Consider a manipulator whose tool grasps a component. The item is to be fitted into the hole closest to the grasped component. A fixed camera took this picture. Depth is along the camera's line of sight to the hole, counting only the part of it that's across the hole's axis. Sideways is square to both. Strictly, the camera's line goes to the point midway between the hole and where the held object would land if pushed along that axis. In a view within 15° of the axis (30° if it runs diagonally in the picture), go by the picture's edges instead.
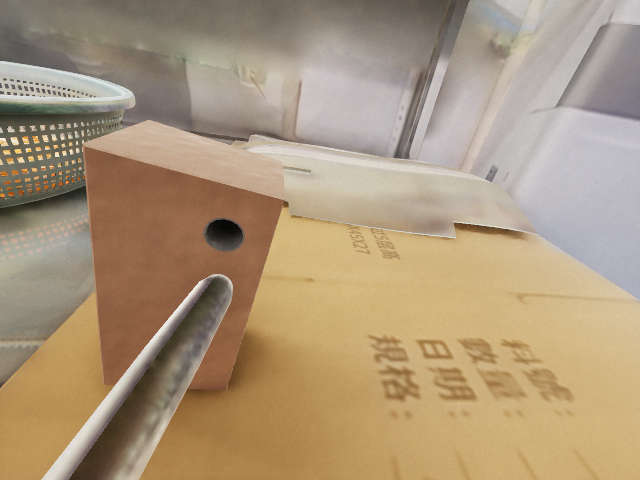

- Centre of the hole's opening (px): (224, 235)
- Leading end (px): (221, 282)
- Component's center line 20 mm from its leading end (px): (172, 357)
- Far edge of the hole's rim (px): (220, 249)
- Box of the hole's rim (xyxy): [205, 219, 243, 250]
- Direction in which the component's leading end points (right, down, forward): [0.09, -0.50, 0.86]

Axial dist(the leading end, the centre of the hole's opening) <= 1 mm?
No
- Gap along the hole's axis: 0.0212 m

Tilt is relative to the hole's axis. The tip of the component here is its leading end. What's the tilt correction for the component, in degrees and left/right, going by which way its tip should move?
12.9° left

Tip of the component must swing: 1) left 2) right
1
